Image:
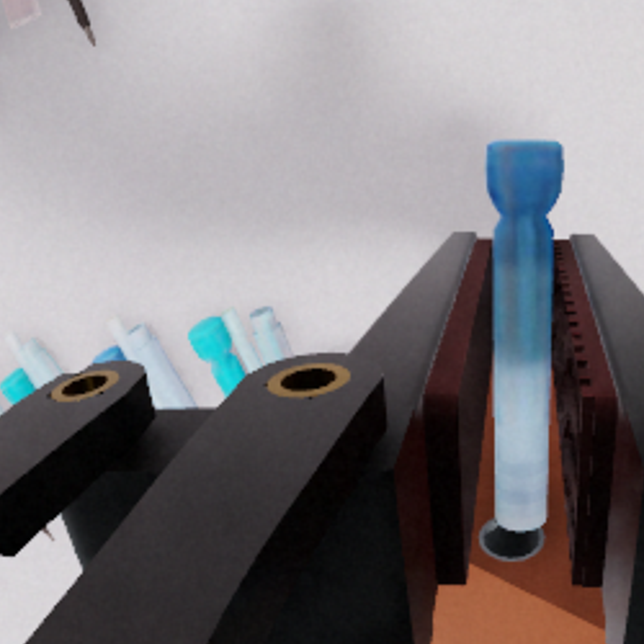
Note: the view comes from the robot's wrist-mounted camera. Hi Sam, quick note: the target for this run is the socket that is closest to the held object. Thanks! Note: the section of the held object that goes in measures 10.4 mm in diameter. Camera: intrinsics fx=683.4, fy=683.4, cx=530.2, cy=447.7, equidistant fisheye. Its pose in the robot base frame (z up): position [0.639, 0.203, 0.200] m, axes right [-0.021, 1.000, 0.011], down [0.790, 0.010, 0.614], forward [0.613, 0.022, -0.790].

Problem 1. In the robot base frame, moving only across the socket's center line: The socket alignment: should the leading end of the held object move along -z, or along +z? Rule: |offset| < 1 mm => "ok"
+z
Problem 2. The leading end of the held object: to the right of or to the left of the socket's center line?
right
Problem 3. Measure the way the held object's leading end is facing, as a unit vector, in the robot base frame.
[0.98, 0.01, 0.20]
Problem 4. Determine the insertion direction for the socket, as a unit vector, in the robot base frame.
[1.00, 0.00, 0.00]
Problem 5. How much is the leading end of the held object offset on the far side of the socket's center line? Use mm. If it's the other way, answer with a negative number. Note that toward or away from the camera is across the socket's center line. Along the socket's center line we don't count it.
+3.6
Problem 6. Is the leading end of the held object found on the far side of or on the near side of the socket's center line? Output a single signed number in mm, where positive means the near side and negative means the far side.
-3.6
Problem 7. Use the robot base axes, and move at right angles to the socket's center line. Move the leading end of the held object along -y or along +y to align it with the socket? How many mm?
-y, 1.9 mm
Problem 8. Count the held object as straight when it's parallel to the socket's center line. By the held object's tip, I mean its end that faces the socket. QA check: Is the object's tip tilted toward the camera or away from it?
The tip is tilted 12° toward the camera.
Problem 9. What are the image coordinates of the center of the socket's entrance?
(511, 537)
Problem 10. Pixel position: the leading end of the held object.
(521, 517)
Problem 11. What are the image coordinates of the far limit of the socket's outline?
(511, 517)
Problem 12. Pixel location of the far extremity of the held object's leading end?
(521, 504)
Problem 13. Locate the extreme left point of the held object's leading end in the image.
(495, 517)
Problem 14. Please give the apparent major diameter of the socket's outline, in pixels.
57 px
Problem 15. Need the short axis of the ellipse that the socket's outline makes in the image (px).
40 px
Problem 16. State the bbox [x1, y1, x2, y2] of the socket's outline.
[483, 517, 539, 557]
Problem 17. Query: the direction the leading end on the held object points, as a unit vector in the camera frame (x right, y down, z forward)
[-0.01, 0.90, 0.44]
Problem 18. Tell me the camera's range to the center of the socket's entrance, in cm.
14.2 cm
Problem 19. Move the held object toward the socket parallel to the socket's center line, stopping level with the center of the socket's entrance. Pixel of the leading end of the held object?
(520, 525)
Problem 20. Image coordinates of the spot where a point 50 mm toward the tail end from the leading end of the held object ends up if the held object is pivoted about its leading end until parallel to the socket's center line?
(524, 297)
